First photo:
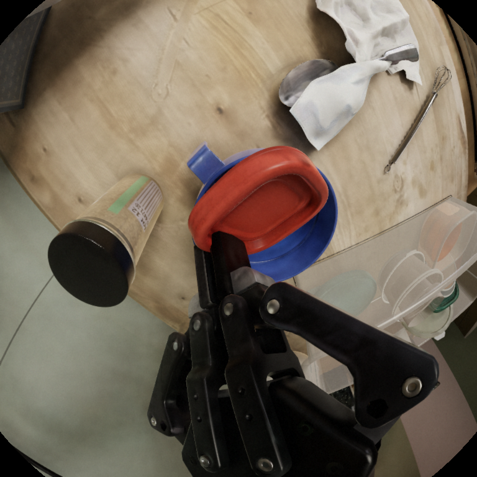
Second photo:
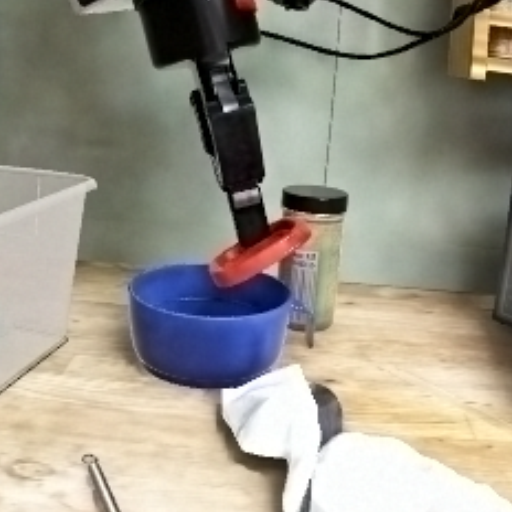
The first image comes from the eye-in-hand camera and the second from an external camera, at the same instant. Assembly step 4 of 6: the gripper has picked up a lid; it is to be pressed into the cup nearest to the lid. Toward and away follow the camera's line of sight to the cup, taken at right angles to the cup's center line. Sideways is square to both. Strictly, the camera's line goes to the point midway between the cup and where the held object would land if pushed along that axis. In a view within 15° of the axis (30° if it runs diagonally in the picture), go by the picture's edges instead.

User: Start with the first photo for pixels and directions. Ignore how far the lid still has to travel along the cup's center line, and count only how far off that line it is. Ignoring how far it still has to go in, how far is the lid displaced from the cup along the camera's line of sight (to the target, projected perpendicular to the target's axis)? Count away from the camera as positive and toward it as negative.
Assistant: -31.2 mm
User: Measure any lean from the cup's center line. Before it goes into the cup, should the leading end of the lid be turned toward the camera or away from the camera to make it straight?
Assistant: away
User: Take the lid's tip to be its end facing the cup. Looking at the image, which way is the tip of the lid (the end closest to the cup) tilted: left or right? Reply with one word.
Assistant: left
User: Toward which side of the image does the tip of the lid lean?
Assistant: Left
